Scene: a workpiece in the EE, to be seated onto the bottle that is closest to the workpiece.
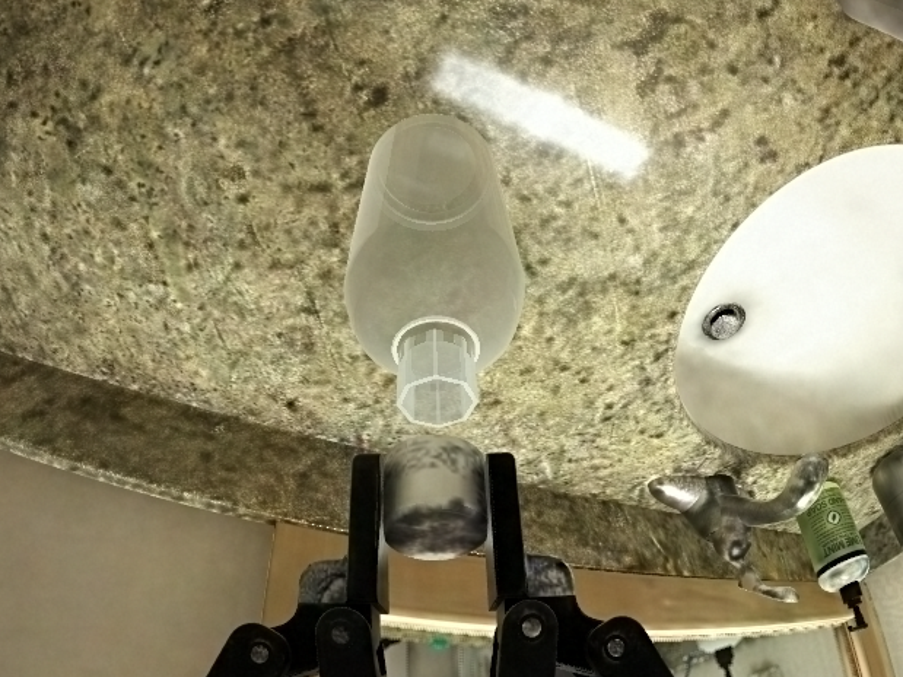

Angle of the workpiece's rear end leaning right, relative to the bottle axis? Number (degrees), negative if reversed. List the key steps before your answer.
Leading end at (434, 468)
20 mm back along its center line: (435, 530)
If it were straight, that would be at (435, 533)
The difference has a component of 0.4 px right
At about 3.94 px/mm, that's 0.4 / 3.94 = 0.1 mm
Its rear end leans asin(0.1 / 20) = 0° that way
So: 0

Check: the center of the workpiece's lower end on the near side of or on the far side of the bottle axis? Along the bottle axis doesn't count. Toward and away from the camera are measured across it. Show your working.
Leading end at (434, 468), bottle at (437, 403)
Gap along the axis ≈ 16.5 mm
Pushed straight on, it lands at (433, 422)
Its miss has a component of 18.7 px to the far side
Scale that way ≈ 2.22 px/mm
Offset = 18.7 / 2.22 = 8.4 mm
So: Far side

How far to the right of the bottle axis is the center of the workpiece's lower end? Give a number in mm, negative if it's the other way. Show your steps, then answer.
Leading end at (434, 468), bottle at (437, 403)
Gap along the axis ≈ 16.5 mm
Pushed straight on, it lands at (433, 422)
Its miss has a component of 3.5 px left
Scale that way ≈ 3.45 px/mm
Offset = 3.5 / 3.45 = 1.0 mm
So: -1.0

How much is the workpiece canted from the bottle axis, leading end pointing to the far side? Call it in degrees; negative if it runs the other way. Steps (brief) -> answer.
Leading end at (434, 468)
20 mm back along its center line: (435, 530)
If it were straight, that would be at (435, 533)
The difference has a component of 2.5 px to the near side
At about 1.77 px/mm, that's 2.5 / 1.77 = 1.4 mm
Its rear end leans asin(1.4 / 20) = 4° that way, so its leading end points to the far side
So: 4

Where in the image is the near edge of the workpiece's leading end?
(433, 434)

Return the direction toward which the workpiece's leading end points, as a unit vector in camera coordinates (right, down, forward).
[-0.02, -0.70, 0.72]

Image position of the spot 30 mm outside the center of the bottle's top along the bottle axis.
(438, 494)

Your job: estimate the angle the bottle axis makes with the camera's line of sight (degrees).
49°

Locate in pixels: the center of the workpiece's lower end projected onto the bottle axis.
(437, 450)
